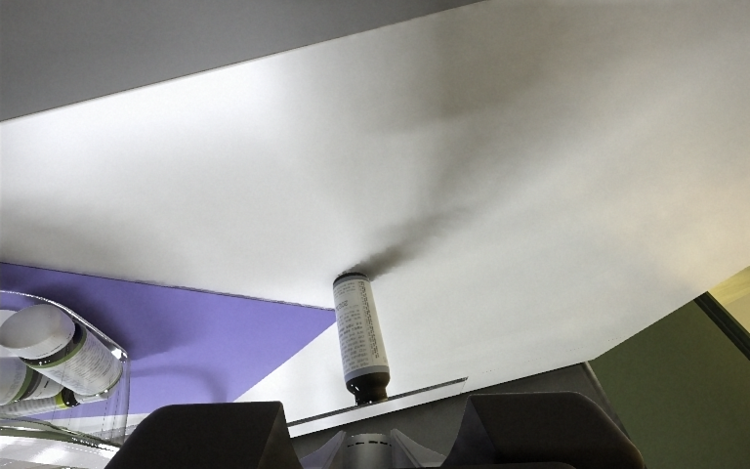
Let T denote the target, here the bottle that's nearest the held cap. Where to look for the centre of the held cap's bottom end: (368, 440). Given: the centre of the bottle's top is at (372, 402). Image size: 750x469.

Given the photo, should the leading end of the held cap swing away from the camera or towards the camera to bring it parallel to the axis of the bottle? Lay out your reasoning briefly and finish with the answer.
If it were straight, the held cap would be seen about 86° from end-on
It's seen about 76° from end-on
Its tail end leans 86 - 76 = 10° towards the camera, so its leading end points away from the camera
Answer: Towards
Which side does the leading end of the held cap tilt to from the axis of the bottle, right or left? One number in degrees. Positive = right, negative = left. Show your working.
Leading end at (368, 440)
10 mm back along its center line: (369, 467)
If it were straight, that would be at (372, 467)
The difference has a component of 3.7 px left
At about 2.31 px/mm, that's 3.7 / 2.31 = 1.6 mm
Its tail end leans asin(1.6 / 10) = 9° that way, so its leading end points right
Answer: +9
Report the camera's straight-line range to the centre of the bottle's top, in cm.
17.2 cm
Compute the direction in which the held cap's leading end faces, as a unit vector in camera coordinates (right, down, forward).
[-0.03, -0.67, 0.74]
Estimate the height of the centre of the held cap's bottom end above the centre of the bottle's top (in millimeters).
15.1
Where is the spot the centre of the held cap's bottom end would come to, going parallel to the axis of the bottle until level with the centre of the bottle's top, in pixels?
(362, 403)
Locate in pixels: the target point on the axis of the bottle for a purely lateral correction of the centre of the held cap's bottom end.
(378, 438)
